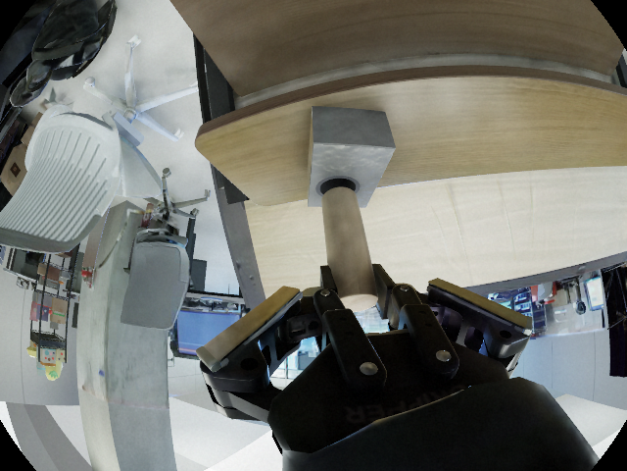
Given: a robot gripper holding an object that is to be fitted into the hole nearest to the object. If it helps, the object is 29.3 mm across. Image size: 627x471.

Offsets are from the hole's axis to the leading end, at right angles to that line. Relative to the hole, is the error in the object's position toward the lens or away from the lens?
Toward the lens
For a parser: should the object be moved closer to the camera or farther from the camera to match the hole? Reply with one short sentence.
It should be moved farther from the camera.
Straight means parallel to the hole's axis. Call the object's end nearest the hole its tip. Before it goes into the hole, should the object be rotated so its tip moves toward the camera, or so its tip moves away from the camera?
It should be rotated so its tip moves toward the camera.
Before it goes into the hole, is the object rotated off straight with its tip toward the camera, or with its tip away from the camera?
It's rotated with its tip away from the camera.
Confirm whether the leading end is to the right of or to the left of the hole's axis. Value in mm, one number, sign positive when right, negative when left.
+0.3
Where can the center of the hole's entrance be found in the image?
(337, 188)
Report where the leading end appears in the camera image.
(339, 199)
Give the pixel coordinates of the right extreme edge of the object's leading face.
(356, 197)
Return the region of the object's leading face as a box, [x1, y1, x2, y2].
[321, 186, 356, 212]
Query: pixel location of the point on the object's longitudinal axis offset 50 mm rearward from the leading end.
(347, 250)
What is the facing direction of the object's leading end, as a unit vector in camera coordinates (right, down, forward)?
[-0.05, -0.79, 0.61]
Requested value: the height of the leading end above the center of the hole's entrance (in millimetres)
12.7 mm
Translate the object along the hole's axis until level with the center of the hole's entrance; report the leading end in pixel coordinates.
(338, 186)
